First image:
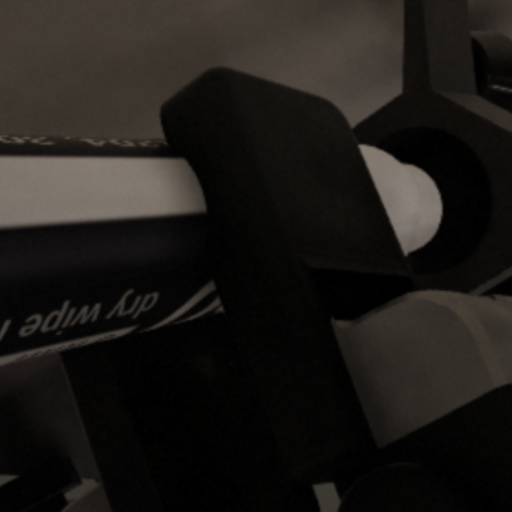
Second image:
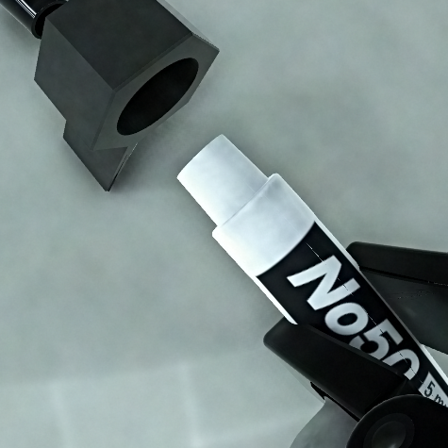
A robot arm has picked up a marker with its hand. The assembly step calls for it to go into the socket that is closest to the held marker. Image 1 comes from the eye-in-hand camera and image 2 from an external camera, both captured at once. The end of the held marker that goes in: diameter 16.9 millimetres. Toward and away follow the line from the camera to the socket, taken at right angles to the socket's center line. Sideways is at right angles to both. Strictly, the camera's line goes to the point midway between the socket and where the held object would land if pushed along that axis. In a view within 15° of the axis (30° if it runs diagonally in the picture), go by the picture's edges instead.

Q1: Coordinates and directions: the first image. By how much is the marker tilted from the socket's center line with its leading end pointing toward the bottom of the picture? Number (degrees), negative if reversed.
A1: 1

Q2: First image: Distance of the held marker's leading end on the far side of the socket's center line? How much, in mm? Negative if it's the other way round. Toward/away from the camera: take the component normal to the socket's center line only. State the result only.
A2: -2.7

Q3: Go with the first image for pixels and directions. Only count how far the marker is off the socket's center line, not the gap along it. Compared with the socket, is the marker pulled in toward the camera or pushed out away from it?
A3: Pulled in

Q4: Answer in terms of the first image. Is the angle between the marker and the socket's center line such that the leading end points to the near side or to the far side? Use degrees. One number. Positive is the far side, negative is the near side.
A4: -3

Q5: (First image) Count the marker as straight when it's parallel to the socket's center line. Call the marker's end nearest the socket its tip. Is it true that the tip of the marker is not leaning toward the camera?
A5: No
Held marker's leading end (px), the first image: (401, 208)
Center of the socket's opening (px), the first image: (420, 200)
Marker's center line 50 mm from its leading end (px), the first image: (182, 229)
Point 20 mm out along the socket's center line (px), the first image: (367, 208)
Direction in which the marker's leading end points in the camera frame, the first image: [0.45, -0.02, 0.89]
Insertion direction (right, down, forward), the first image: [0.40, -0.04, 0.92]
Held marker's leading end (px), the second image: (200, 156)
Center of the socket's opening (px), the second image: (159, 98)
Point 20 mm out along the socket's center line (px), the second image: (225, 170)
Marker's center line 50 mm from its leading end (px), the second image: (363, 340)
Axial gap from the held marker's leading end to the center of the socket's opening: 14.9 mm
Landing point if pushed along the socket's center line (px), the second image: (150, 101)
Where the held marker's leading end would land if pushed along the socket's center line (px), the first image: (438, 202)
